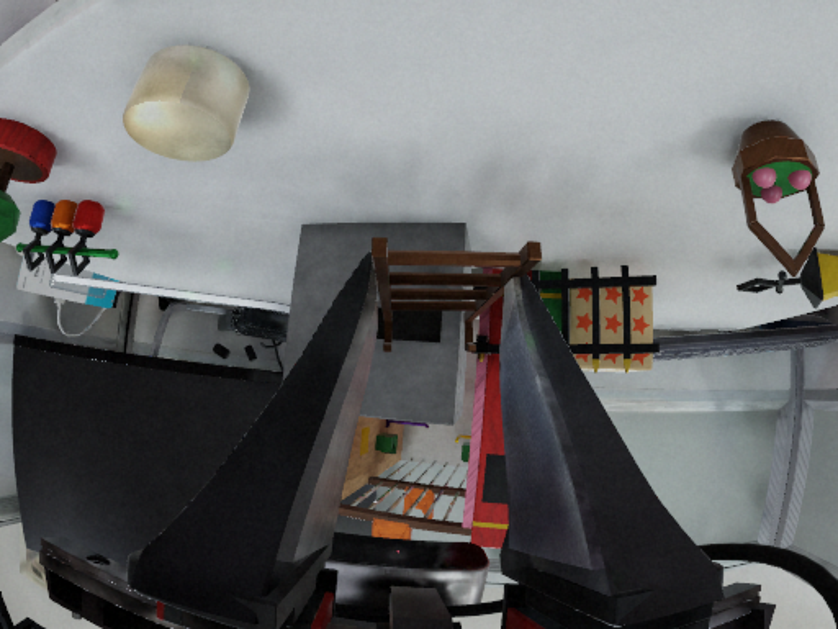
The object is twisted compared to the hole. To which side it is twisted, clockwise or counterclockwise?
Counterclockwise
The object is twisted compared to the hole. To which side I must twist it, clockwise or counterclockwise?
Clockwise
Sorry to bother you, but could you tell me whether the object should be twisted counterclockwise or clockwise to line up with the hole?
Clockwise
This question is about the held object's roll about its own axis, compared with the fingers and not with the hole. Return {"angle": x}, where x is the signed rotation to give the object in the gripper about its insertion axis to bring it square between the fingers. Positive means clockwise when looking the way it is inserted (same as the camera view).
{"angle": 5}
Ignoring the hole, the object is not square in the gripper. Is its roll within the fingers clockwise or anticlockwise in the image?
Anticlockwise
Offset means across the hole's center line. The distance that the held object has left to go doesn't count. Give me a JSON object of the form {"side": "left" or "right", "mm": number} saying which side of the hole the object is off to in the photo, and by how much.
{"side": "right", "mm": 14.2}
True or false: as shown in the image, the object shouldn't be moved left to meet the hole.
False
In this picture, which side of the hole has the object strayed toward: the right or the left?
It has strayed toward the right.
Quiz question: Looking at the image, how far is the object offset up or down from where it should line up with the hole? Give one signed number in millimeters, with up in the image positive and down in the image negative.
-7.3 mm
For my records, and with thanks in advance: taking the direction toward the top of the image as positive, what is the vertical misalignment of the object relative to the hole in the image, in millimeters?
-7.3 mm
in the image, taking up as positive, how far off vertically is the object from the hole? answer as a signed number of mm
-7.3 mm
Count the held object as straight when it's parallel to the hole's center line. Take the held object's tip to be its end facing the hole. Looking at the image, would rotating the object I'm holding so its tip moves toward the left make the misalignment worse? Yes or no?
Yes
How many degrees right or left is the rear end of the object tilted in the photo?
13° right.
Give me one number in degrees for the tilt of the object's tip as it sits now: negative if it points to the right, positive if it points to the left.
+13°
